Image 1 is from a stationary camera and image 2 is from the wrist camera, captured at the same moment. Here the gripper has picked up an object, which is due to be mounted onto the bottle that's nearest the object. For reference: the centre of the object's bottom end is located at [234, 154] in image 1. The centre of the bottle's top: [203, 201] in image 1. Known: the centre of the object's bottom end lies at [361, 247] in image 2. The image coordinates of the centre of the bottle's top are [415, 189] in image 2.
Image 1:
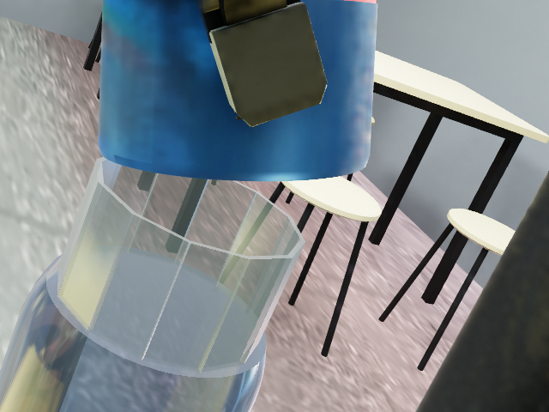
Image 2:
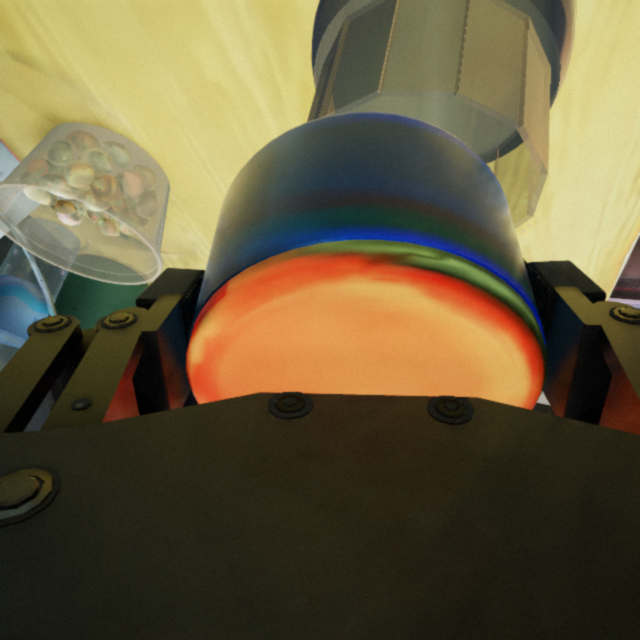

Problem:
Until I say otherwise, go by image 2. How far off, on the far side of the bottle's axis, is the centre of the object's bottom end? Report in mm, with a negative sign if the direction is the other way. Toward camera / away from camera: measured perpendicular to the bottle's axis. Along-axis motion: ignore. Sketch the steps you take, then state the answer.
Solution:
Image 2: leading end at [361, 247], bottle at [415, 189]
Image 1: leading end at [234, 154], bottle at [203, 201]
Let g be the gap along the axis, d the offset away from image 2's camera, and s the offset to the right in image 2
s ≈ -9.8 mm
In image 2 it looks 13.8 mm out along the axis: 0.77 g + 0.64 d + 0.03 s = 13.8
In image 1 it looks 2.7 mm across the axis (right is positive): 0.99 d - 0.16 s = 2.7
Solving: g = 17.4 mm, d = 1.1 mm
=> 1.1

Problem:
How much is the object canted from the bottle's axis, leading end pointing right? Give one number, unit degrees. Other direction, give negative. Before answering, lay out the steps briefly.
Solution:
Leading end at [361, 247]
30 mm back along its center line: [361, 350]
If it were straight, that would be at [336, 372]
The difference has a component of 22.3 px right
At about 5.21 px/mm, that's 22.3 / 5.21 = 4.3 mm
Its tail end leans asin(4.3 / 30) = 8° that way, so its leading end points left
=> -8

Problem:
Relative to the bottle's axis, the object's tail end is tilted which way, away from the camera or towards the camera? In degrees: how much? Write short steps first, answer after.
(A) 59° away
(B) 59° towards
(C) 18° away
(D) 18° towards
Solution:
If it were straight, the object would be seen about 57° from end-on
It's seen about 39° from end-on
Its tail end leans 57 - 39 = 18° towards the camera, so its leading end points away from the camera
=> D

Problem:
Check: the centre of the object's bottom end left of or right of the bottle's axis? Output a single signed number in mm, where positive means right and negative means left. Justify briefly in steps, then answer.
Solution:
Leading end at [361, 247], bottle at [415, 189]
Gap along the axis ≈ 17.4 mm
Pushed straight on, it lands at [373, 186]
Its miss has a component of 41.9 px left
Scale that way ≈ 4.27 px/mm
Offset = 41.9 / 4.27 = 9.8 mm
=> -9.8
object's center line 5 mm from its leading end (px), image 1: [235, 133]
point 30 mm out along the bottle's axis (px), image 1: [247, 93]
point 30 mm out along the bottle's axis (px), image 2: [397, 301]
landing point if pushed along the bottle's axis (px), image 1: [208, 217]
